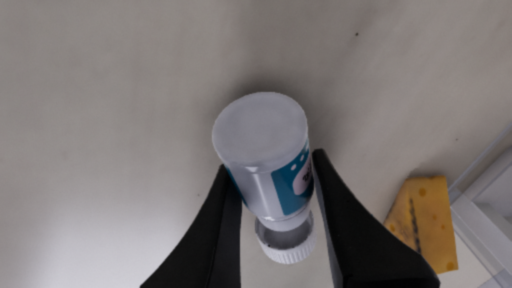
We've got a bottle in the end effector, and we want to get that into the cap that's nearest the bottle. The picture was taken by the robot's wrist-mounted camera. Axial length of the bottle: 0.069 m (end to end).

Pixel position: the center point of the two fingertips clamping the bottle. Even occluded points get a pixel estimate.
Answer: (273, 168)
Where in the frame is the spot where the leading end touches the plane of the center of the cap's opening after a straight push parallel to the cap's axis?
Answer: (287, 220)
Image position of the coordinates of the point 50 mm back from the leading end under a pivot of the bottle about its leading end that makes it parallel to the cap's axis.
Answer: (263, 140)
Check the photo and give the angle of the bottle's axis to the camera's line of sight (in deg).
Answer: 28.0°
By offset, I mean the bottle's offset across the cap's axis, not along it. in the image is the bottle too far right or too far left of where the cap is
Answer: too far right
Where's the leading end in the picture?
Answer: (282, 204)
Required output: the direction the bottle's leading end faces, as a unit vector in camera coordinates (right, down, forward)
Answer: [0.21, 0.61, 0.76]
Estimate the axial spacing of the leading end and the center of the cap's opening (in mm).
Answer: 17.0 mm
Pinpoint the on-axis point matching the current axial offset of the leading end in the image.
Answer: (278, 205)
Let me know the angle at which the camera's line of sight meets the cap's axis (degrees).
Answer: 32.5°
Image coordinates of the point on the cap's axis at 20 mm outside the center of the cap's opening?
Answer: (277, 202)
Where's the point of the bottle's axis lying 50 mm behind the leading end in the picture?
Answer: (265, 151)
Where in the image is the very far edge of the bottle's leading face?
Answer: (275, 181)
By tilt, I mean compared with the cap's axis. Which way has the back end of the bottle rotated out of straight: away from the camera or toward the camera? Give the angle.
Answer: Toward the camera, 7.5°
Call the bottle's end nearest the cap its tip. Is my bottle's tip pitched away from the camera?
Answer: Yes.
